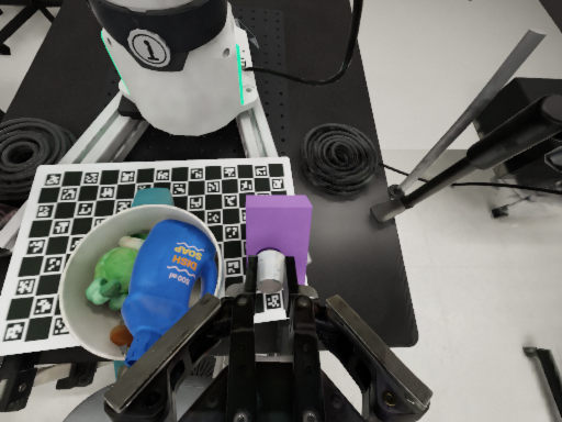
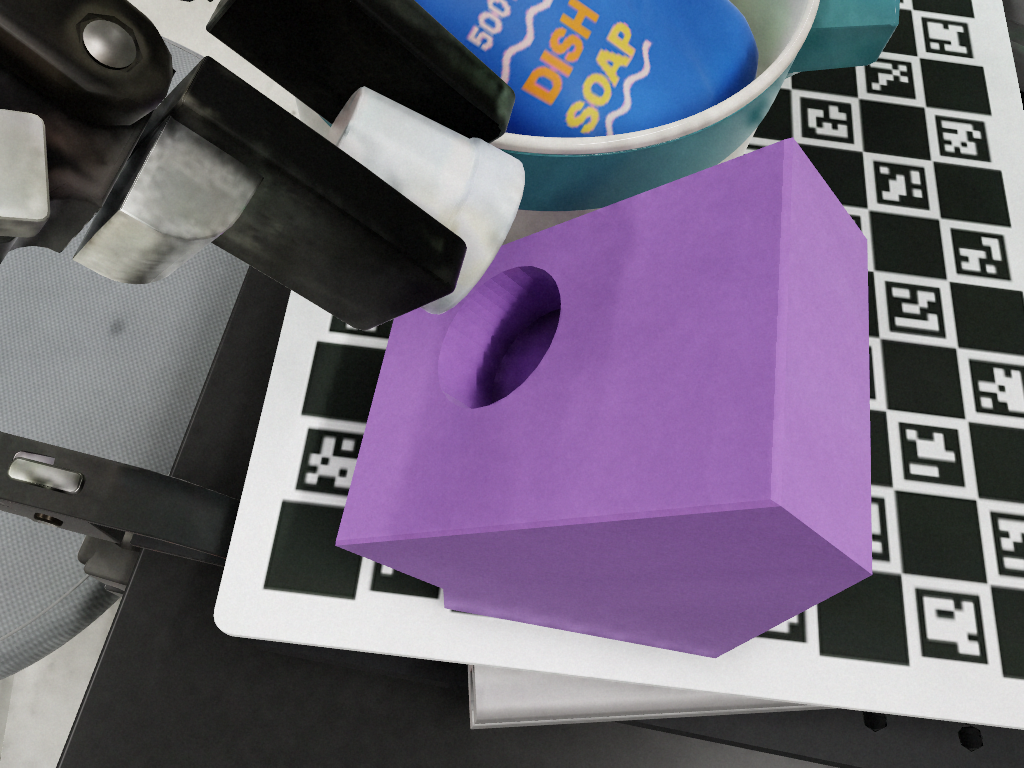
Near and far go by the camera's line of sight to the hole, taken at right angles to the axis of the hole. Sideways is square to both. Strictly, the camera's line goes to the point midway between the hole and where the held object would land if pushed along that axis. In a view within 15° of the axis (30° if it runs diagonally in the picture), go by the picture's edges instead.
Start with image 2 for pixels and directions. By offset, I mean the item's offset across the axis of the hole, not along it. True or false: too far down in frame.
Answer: False
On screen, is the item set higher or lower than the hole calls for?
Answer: higher
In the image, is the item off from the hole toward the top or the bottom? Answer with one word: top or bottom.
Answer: top
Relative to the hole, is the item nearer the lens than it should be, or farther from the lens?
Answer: Nearer
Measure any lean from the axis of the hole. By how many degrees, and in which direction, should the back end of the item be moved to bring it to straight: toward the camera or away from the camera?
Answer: 15°, toward the camera
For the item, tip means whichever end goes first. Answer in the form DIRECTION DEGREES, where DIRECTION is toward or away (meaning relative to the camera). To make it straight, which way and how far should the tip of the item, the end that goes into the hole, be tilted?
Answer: away 15
